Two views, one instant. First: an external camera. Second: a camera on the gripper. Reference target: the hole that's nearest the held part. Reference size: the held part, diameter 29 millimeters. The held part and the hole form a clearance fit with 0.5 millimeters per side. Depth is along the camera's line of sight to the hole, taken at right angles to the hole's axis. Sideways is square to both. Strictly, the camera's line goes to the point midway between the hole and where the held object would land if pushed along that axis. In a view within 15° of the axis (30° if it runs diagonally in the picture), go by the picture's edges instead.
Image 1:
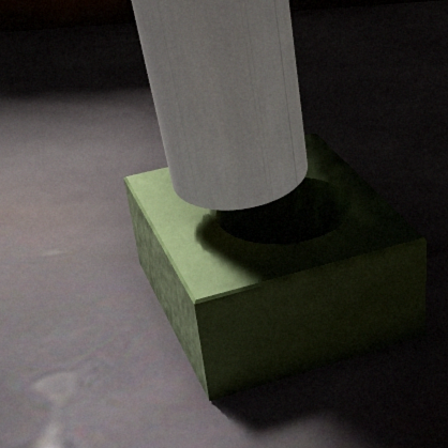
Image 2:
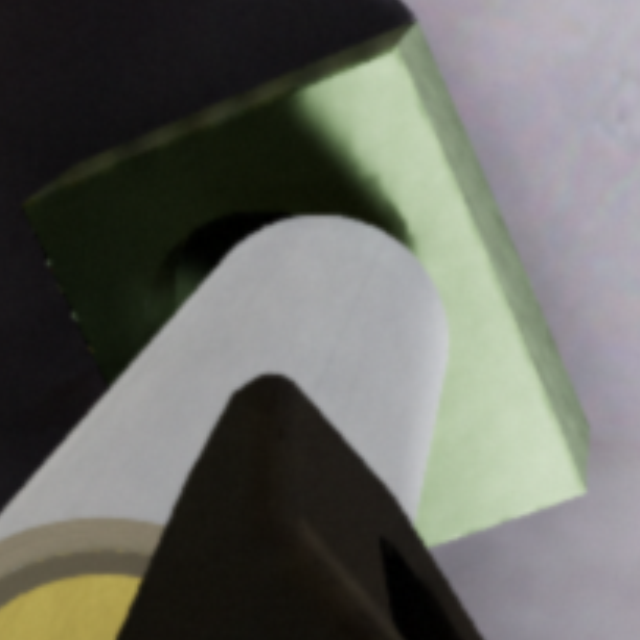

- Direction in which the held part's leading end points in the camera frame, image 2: [0.16, -0.28, 0.95]

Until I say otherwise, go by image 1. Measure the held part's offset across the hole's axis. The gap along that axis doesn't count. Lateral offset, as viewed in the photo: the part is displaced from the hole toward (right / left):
Left

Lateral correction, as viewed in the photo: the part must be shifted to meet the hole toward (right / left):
Right
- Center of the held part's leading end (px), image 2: (321, 339)
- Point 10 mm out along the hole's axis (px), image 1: (280, 167)
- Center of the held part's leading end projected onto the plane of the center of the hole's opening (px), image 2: (334, 314)

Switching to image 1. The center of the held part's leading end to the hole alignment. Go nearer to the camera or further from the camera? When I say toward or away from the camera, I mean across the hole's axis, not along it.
Further
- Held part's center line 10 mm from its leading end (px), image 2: (311, 359)

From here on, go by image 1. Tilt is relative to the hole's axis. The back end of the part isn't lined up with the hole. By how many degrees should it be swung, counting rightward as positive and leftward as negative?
+3°

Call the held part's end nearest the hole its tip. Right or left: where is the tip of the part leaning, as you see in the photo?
right
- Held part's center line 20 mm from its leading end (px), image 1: (225, 86)
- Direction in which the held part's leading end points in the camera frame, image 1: [0.10, 0.77, 0.63]
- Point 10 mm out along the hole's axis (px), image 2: (249, 356)
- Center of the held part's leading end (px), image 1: (239, 172)
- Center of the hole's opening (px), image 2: (264, 331)
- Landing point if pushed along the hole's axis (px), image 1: (244, 215)

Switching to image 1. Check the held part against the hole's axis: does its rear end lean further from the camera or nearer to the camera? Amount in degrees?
4° nearer

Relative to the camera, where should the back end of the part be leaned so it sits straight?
Away from the camera
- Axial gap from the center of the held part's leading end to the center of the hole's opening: 10.6 mm
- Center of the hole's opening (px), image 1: (283, 208)

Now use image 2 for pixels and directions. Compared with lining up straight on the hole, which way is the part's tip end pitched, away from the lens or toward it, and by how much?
Away from the lens, 4°

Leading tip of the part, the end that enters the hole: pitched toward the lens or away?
Away
